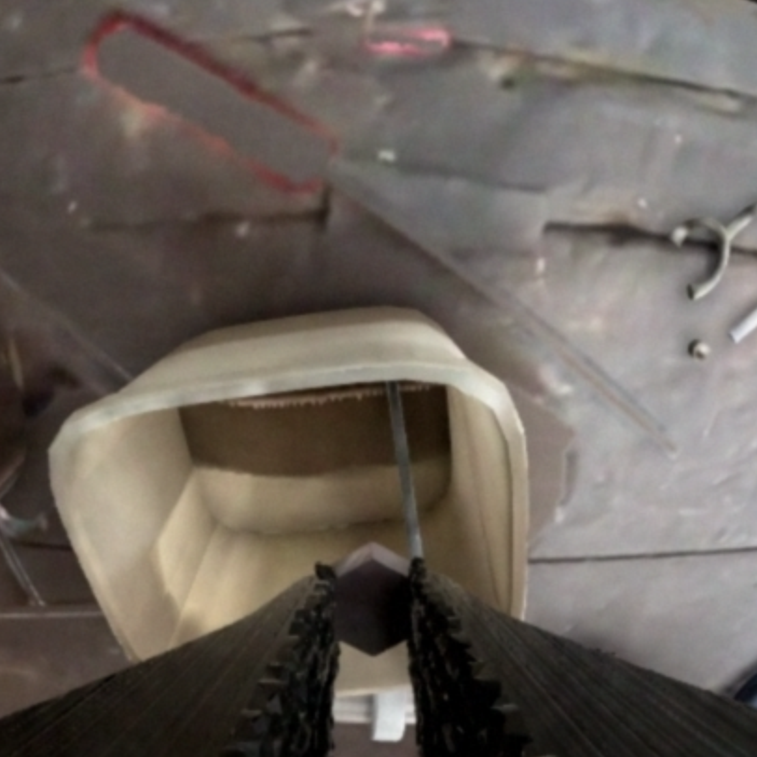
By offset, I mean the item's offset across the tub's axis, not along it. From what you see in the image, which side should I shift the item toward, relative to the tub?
The left
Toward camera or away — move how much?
25.7 mm away from the camera.
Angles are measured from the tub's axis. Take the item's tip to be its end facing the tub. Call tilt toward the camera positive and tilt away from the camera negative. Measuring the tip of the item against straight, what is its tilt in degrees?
-18°
